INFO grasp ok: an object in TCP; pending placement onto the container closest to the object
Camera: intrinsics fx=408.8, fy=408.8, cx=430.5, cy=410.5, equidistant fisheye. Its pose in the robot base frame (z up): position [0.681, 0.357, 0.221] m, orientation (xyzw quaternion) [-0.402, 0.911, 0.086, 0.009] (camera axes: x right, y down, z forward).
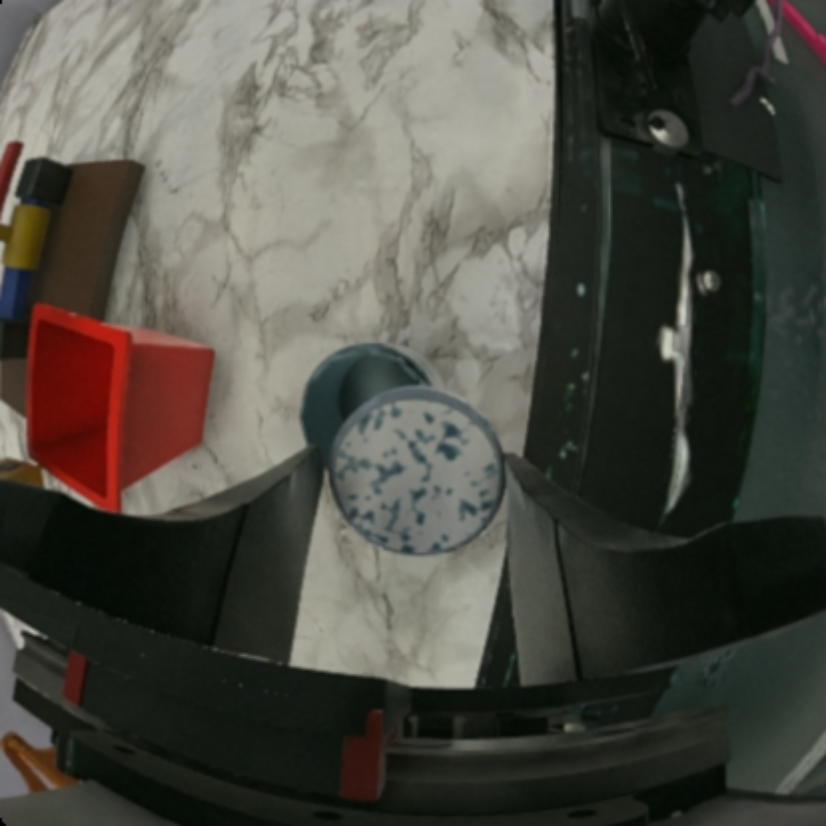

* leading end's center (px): (417, 471)
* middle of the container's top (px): (363, 419)
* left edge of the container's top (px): (298, 418)
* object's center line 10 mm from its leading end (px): (416, 480)
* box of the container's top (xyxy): [298, 348, 433, 486]
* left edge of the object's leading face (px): (334, 469)
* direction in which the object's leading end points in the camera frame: [0.03, -0.19, 0.98]
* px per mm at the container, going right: 2.3
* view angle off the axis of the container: 17.4 degrees
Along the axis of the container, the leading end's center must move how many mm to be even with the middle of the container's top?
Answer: Hard to tell at this size: probably 7 to 25 mm. A closer look would settle it.
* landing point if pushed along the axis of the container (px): (422, 460)
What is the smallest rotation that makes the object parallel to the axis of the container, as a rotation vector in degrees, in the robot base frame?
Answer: [-1, 4, 0]
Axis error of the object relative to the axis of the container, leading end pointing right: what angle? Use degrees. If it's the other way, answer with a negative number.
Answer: -3.3
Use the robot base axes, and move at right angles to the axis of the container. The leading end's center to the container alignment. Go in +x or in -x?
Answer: +x
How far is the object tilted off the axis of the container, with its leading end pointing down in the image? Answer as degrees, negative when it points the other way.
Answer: -2.0
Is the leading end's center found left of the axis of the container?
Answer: no
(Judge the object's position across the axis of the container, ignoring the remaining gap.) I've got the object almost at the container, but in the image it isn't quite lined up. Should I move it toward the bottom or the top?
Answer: top
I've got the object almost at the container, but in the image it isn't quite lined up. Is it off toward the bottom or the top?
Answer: bottom
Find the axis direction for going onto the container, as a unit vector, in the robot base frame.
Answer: [0.00, 0.00, -1.00]
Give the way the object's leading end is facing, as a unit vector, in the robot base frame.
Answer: [0.06, 0.02, -1.00]
